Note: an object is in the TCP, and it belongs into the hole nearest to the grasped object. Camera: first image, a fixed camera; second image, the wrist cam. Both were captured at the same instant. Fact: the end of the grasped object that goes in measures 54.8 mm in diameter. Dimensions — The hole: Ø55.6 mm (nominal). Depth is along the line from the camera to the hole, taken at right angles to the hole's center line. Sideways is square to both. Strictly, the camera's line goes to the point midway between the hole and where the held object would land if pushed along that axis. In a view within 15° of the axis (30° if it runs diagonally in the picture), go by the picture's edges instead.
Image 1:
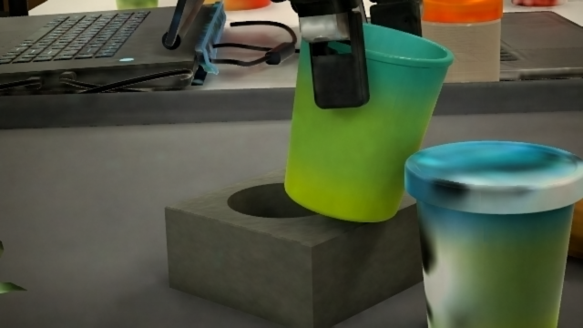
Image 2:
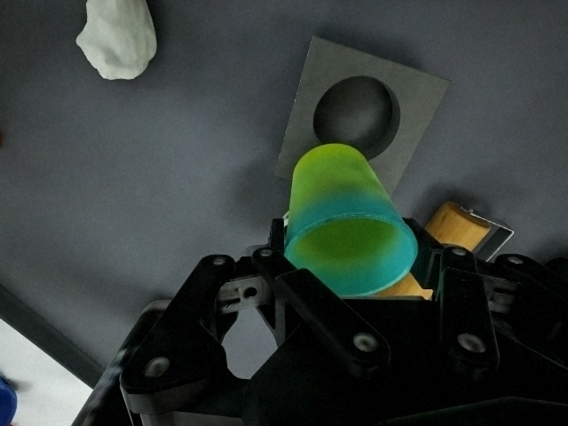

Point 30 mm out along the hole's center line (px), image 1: [284, 137]
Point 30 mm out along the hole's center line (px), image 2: [363, 134]

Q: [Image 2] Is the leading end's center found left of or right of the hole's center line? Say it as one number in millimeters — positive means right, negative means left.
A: -27

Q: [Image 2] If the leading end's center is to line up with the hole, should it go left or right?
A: Right
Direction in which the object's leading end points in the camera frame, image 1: [-0.20, 0.93, 0.30]
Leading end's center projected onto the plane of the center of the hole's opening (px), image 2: [329, 171]
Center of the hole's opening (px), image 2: [355, 122]

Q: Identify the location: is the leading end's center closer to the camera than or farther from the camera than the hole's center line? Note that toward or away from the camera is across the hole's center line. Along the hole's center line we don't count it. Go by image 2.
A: Farther

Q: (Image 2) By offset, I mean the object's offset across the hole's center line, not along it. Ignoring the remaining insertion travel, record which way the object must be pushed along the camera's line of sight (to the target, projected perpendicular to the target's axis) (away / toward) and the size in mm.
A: Toward, 25 mm
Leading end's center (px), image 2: [330, 175]
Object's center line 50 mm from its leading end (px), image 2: [341, 227]
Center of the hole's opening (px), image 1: [285, 199]
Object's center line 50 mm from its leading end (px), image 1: [364, 94]

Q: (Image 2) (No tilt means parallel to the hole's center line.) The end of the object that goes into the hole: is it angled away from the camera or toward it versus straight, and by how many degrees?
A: Toward the camera, 13°

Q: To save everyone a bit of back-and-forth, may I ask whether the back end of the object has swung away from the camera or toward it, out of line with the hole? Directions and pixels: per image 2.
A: Away
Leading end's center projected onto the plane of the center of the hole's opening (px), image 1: [340, 216]
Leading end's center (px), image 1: [340, 201]

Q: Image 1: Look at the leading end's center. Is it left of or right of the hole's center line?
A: Right

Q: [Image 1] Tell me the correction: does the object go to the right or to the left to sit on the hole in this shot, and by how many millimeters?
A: To the left, 25 millimeters
